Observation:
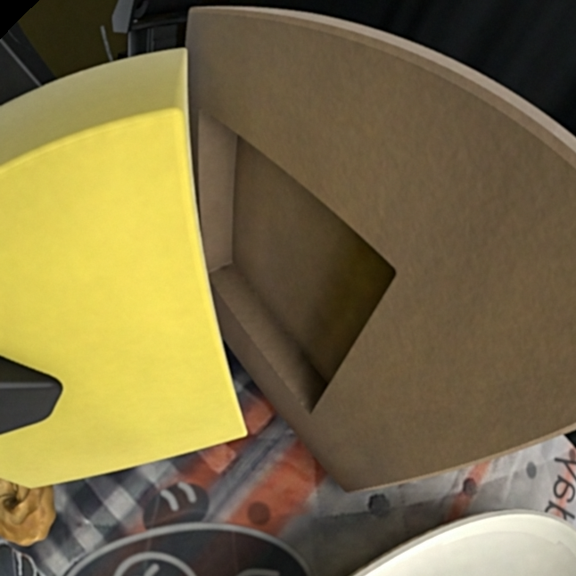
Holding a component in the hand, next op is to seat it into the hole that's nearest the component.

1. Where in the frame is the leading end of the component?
(199, 228)
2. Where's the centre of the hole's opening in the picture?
(254, 274)
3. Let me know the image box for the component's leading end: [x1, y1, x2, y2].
[186, 47, 248, 435]
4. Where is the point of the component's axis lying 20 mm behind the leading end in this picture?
(97, 255)
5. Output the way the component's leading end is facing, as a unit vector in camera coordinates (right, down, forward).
[0.90, -0.24, 0.36]
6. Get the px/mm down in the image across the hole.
4.3
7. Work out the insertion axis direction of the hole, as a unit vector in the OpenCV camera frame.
[0.72, -0.48, 0.51]
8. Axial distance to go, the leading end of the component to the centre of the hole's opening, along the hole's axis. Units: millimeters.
11.4 mm
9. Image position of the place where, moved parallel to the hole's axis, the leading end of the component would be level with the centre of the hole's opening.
(252, 209)
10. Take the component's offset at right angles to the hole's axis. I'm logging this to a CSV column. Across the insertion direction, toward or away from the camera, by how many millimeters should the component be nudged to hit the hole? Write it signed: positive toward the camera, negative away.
-11.6
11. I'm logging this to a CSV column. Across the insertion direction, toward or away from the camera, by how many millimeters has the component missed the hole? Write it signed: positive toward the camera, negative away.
11.6
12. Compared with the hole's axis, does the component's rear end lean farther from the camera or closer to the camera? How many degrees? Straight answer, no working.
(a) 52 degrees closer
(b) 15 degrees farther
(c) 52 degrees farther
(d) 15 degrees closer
b
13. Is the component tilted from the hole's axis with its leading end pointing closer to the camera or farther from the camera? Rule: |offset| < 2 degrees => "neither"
closer
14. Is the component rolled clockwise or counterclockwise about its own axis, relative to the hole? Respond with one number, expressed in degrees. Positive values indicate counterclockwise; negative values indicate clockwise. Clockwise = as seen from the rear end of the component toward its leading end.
5
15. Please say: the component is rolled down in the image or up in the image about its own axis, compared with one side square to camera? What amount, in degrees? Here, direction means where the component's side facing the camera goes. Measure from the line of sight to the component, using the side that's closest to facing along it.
36 degrees down
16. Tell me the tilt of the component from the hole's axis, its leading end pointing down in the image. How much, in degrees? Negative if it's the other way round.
12
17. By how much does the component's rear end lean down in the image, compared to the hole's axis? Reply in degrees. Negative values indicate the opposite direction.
-12
